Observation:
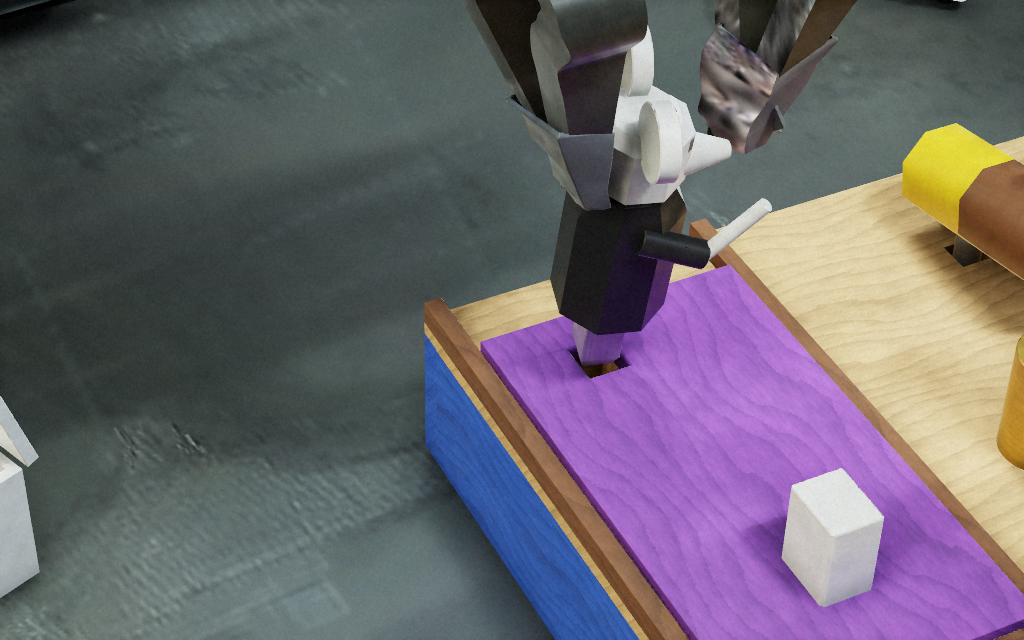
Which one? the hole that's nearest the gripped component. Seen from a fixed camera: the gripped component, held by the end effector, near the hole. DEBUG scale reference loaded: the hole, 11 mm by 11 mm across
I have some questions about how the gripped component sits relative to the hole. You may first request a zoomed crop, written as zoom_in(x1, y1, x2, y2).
zoom_in(470, 240, 680, 450)
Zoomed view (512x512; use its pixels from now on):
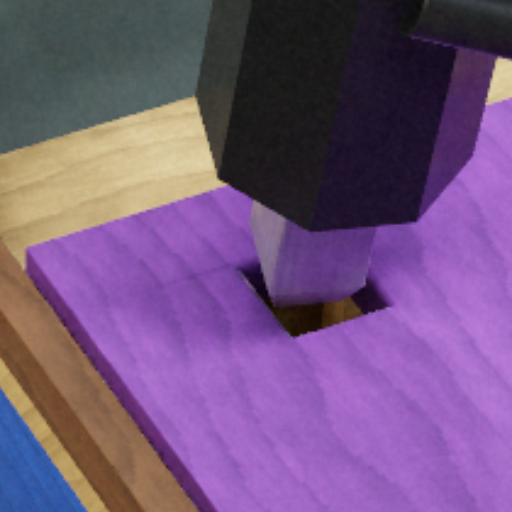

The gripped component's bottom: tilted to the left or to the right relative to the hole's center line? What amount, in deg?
left, 6°

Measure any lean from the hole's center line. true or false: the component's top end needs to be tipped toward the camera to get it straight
false

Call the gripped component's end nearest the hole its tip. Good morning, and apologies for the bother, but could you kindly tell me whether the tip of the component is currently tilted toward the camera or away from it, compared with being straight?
Away

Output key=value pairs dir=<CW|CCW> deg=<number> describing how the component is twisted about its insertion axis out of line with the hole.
dir=CW deg=14

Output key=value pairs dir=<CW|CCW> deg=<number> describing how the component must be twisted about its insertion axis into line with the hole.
dir=CCW deg=14

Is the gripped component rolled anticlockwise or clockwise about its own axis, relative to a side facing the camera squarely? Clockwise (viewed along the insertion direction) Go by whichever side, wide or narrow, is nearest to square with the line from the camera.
anticlockwise
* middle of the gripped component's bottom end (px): [301, 278]
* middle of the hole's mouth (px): [314, 283]
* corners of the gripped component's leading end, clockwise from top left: [254, 251], [330, 244], [348, 305], [271, 313]
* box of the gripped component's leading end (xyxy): [254, 244, 348, 313]
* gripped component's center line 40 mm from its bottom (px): [356, 21]
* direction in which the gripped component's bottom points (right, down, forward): [-0.11, 0.63, 0.77]
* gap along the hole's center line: 2 mm
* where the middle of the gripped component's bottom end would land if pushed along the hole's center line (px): [300, 289]
